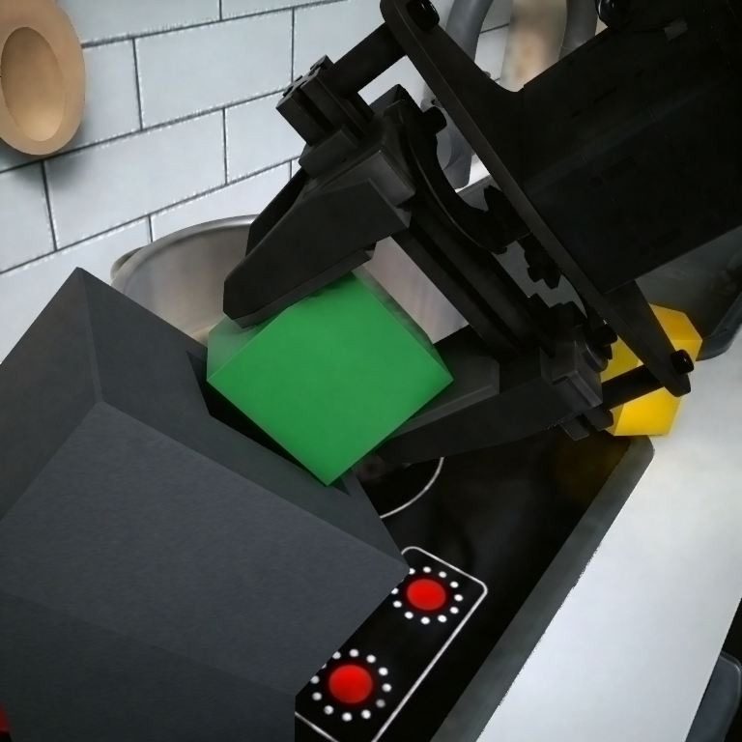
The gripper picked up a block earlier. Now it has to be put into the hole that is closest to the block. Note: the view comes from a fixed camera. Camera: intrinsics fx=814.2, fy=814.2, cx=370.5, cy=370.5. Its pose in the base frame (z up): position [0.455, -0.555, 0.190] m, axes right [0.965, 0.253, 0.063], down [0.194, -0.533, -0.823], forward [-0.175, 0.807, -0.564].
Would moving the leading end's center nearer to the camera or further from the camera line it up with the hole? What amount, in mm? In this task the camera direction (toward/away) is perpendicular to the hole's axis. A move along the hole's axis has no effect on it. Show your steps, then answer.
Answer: Leading end at x=266, y=407, hole at x=268, y=423
Gap along the axis ≈ 3.7 mm
Pushed straight in, it lands at x=256, y=420
Its miss has a component of 5.3 px nearer to the camera
Scale that way ≈ 1.18 px/mm
Offset = 5.3 / 1.18 = 4.5 mm
Final answer: further, 4.5 mm

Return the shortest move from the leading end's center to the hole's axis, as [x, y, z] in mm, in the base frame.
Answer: [1.5, 3.7, -3.3]

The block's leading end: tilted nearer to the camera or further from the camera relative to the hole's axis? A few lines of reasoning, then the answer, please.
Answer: If it were straight, the block would be seen about 75° from end-on
It's seen about 73° from end-on
Its back end leans 75 - 73 = 2° nearer to the camera, so its leading end points further from the camera
Final answer: further

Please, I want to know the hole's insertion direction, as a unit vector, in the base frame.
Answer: [-0.51, -0.45, -0.74]

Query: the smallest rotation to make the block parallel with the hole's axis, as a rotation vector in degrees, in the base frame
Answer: [-1, -7, 5]

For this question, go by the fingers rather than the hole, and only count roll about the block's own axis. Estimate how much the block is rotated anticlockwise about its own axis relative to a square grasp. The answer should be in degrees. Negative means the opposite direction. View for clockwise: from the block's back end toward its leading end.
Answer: -2

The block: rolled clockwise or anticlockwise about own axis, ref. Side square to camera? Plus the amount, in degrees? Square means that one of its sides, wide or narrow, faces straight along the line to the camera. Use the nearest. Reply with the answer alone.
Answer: anticlockwise, 22°

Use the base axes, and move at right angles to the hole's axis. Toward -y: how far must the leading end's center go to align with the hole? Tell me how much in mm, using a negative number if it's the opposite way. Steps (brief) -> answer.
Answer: Move to the right ≈ 2.6 mm, along [0.85, -0.10, -0.52]
Move further from the camera ≈ 4.5 mm, along [-0.16, 0.89, -0.43]
y: 2.6 × -0.1 + 4.5 × 0.89 = 3.7 mm
Final answer: -3.7

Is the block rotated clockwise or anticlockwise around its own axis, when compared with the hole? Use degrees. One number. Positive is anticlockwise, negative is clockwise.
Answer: -10
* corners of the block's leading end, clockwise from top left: x=207, y=332, x=315, y=429, x=327, y=486, x=205, y=380
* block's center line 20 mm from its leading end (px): x=331, y=351
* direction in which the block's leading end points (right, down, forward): [-0.75, 0.64, 0.17]
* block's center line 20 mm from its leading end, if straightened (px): x=322, y=342
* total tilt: 8°
